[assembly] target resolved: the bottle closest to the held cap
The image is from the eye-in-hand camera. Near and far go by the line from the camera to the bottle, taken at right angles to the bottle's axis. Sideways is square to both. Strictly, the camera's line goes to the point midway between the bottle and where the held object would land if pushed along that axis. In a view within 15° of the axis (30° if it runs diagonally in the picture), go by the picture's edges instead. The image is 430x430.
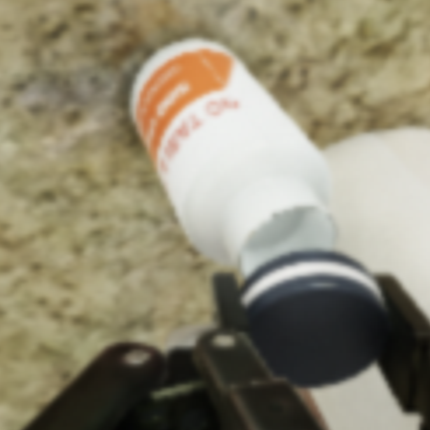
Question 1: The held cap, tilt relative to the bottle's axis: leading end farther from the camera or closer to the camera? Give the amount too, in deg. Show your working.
Leading end at (305, 303)
10 mm back along its center line: (311, 330)
If it were straight, that would be at (322, 329)
The difference has a component of 3.5 px closer to the camera
At about 2.17 px/mm, that's 3.5 / 2.17 = 1.6 mm
Its tail end leans asin(1.6 / 10) = 9° that way, so its leading end points farther from the camera
=> Farther, 9 degrees
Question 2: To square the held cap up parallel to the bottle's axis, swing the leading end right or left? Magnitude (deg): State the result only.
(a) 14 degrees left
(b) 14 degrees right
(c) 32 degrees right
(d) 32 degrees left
a
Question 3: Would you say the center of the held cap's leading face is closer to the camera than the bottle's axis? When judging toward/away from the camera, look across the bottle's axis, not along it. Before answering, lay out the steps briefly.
Leading end at (305, 303), bottle at (288, 249)
Gap along the axis ≈ 15.6 mm
Pushed straight on, it lands at (282, 266)
Its miss has a component of 11.5 px farther from the camera
Scale that way ≈ 2.23 px/mm
Offset = 11.5 / 2.23 = 5.2 mm
=> No
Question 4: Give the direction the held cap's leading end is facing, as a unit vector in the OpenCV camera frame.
[0.00, -0.59, 0.81]
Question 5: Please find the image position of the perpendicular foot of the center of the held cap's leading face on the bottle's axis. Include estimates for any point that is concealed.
(312, 285)
